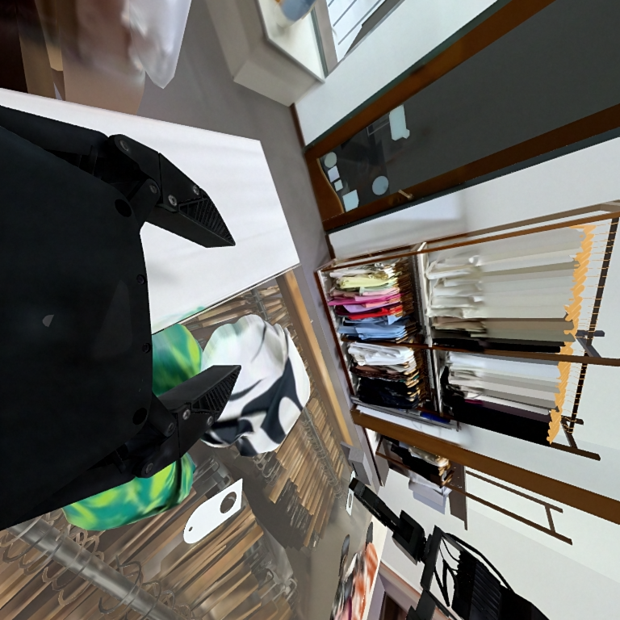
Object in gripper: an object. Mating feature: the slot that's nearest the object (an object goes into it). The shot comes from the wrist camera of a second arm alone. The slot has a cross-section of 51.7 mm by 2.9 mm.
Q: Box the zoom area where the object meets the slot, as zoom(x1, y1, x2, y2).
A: zoom(290, 440, 390, 540)
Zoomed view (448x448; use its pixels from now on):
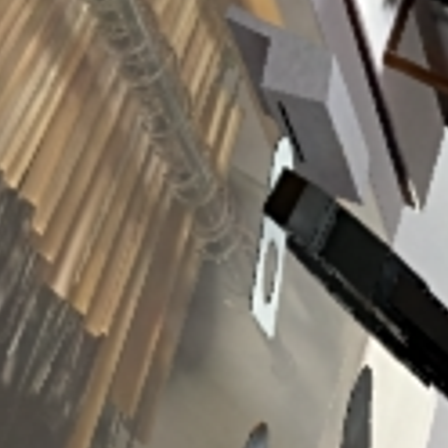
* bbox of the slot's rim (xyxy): [279, 107, 303, 157]
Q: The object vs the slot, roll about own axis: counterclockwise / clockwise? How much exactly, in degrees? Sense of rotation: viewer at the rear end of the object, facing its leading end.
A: clockwise, 2°
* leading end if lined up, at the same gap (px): (290, 137)
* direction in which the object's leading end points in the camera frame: [0.35, -0.56, 0.75]
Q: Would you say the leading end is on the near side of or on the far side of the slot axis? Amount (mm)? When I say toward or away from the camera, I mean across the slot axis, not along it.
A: Hard to tell from this view: probably between 5.0 mm to the near side and 15.0 mm to the far side. A closer look or another angle would help.
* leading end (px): (287, 139)
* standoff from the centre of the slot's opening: 2.4 mm
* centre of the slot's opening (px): (291, 132)
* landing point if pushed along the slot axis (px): (288, 135)
